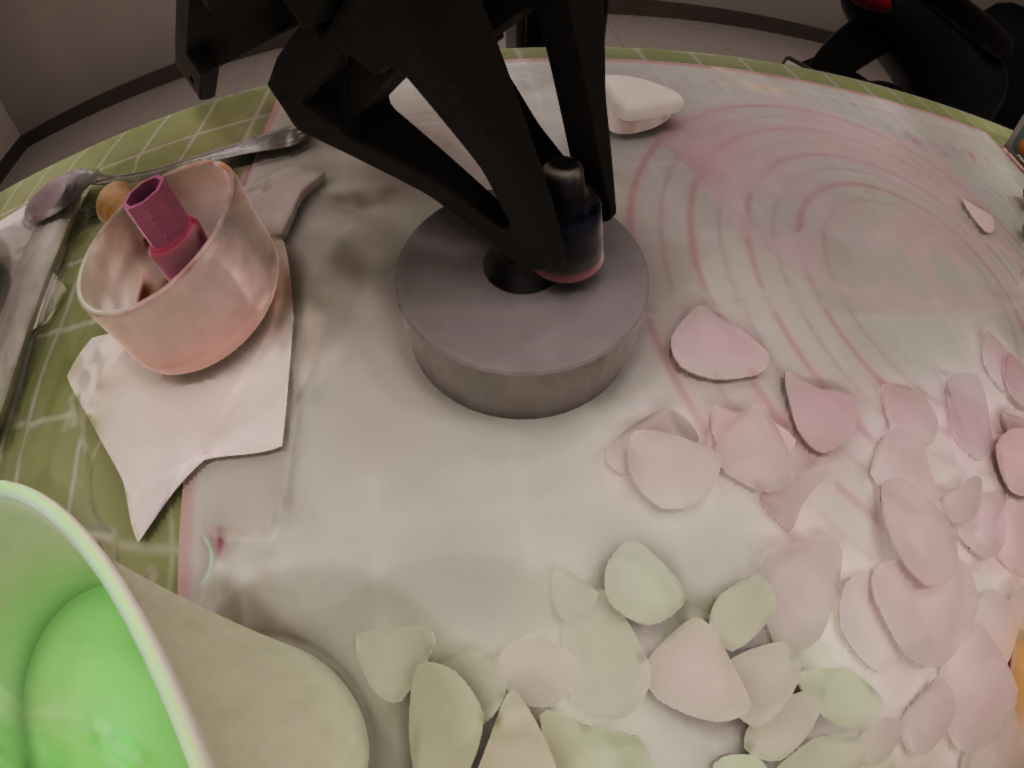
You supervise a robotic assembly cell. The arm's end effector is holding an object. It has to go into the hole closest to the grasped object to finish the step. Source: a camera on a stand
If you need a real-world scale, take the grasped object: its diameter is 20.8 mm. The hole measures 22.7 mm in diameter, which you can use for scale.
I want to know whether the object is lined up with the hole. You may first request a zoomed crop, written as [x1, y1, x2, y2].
[370, 90, 670, 390]
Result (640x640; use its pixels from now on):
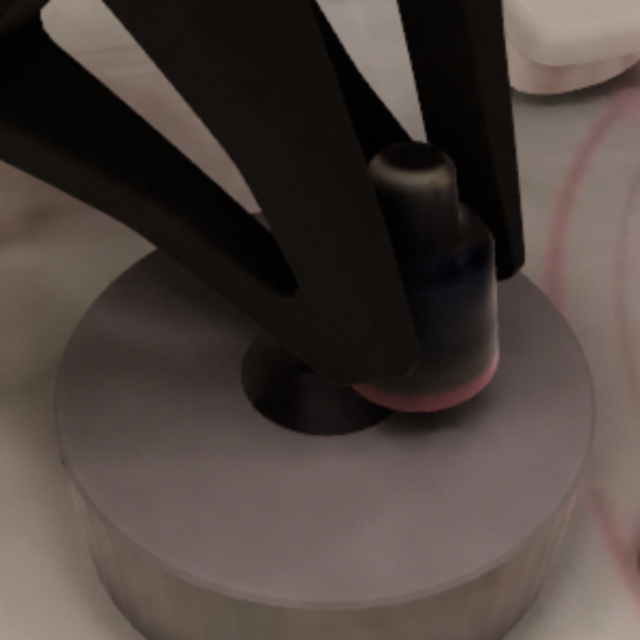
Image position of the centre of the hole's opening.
(325, 371)
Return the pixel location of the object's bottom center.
(418, 356)
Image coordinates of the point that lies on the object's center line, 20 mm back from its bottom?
(414, 237)
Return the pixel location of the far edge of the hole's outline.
(331, 313)
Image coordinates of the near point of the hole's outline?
(318, 435)
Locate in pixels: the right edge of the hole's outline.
(410, 377)
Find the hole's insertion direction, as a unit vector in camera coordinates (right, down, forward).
[0.00, 0.50, 0.87]
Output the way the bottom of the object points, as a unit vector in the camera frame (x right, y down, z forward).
[0.10, 0.51, 0.85]
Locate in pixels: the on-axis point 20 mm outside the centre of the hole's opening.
(327, 258)
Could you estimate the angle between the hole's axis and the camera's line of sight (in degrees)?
43 deg
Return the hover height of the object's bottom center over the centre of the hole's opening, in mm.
3.9 mm
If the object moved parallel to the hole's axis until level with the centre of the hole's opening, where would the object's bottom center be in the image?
(416, 376)
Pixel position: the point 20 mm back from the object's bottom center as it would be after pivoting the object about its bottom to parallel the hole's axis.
(432, 239)
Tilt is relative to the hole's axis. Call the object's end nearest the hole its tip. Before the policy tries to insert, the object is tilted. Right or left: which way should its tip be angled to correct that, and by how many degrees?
Left, 6 degrees
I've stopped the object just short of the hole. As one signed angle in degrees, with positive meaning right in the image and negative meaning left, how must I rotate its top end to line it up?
6°
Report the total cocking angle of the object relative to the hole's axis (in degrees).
6 deg
